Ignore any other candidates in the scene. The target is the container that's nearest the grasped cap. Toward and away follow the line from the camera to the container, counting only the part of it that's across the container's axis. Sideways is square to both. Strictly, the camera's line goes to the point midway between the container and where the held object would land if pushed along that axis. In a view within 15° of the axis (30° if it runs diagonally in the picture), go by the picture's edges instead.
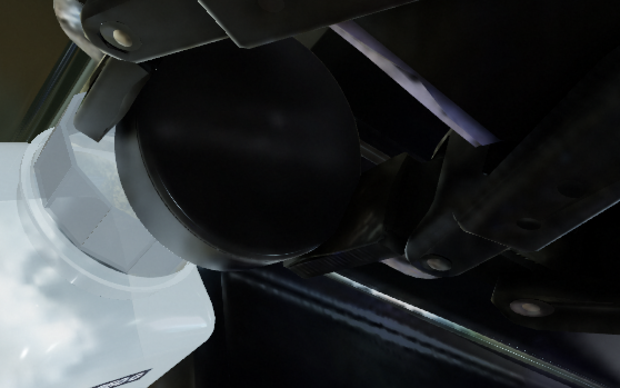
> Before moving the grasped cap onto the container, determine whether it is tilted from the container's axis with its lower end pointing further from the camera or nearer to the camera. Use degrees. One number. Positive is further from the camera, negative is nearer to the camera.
27.0
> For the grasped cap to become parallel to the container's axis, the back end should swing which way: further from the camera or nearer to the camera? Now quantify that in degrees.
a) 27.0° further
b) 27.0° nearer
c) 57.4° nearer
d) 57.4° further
a
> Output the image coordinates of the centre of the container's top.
(153, 159)
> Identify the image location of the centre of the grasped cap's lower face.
(222, 159)
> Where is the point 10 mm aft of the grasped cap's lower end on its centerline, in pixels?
(241, 144)
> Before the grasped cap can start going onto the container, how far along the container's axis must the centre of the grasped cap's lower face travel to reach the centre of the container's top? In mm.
13 mm
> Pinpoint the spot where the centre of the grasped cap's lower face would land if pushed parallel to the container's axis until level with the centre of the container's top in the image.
(193, 191)
